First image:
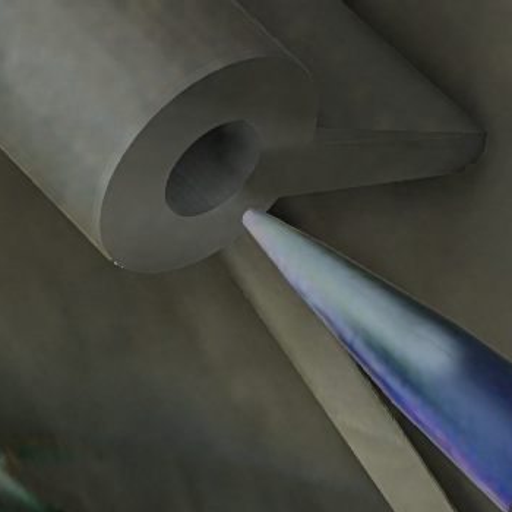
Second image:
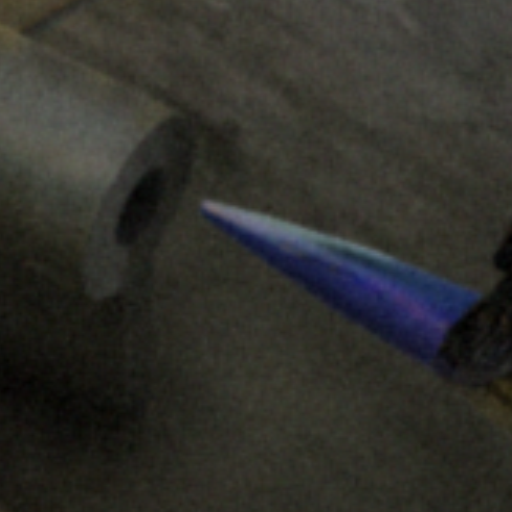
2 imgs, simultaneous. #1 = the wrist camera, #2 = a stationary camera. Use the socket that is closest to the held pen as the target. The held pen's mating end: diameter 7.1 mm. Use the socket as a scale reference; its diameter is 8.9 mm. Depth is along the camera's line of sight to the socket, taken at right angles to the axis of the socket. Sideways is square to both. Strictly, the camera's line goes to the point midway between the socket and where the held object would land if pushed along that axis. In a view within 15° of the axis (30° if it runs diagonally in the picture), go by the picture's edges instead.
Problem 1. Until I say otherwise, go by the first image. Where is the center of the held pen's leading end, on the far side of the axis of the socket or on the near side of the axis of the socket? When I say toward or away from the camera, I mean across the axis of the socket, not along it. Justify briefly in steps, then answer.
The first image: leading end at (248, 214), socket at (214, 169)
The second image: leading end at (201, 206), socket at (141, 207)
Let g be the gap along the axis, d the offset away from the first image's camera, and s the offset downward in the first image
s ≈ 0.6 mm
In the first image it looks 3.7 mm out along the axis: 0.86 g + 0.52 d = 3.7
In the second image it looks -2.8 mm across the axis (down is positive): 0.91 d + 0.42 s = -2.8
Solving: g = 6.3 mm, d = -3.4 mm
Answer: Near side
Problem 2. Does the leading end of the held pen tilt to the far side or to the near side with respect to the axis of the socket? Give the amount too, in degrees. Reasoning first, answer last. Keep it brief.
If it were straight, the held pen would be seen about 61° from end-on
It's seen about 62° from end-on
Its tail end leans 62 - 61 = 1° to the far side, so its leading end points to the near side
Answer: 1 deg to the near side
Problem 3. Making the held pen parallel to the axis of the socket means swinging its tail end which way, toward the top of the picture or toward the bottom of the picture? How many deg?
4 deg down
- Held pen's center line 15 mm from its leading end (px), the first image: (402, 344)
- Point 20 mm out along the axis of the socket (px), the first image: (397, 347)
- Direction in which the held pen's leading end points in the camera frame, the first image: [-0.75, -0.62, 0.22]
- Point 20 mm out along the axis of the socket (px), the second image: (314, 296)
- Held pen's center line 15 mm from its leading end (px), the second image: (337, 273)
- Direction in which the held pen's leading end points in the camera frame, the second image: [-0.88, -0.37, 0.31]
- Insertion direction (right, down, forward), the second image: [-0.86, -0.35, 0.37]
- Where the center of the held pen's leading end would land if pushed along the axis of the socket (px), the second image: (147, 178)
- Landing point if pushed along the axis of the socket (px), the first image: (190, 157)
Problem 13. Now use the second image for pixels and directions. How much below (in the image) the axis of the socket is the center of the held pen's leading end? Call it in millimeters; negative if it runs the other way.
-2.8
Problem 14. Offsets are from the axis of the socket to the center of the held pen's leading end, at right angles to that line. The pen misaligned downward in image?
No
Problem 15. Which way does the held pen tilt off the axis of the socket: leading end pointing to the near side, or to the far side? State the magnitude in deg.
4 deg to the near side
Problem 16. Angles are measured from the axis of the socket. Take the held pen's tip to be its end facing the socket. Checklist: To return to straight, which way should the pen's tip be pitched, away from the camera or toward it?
The tip should be pitched 4° away from the camera.
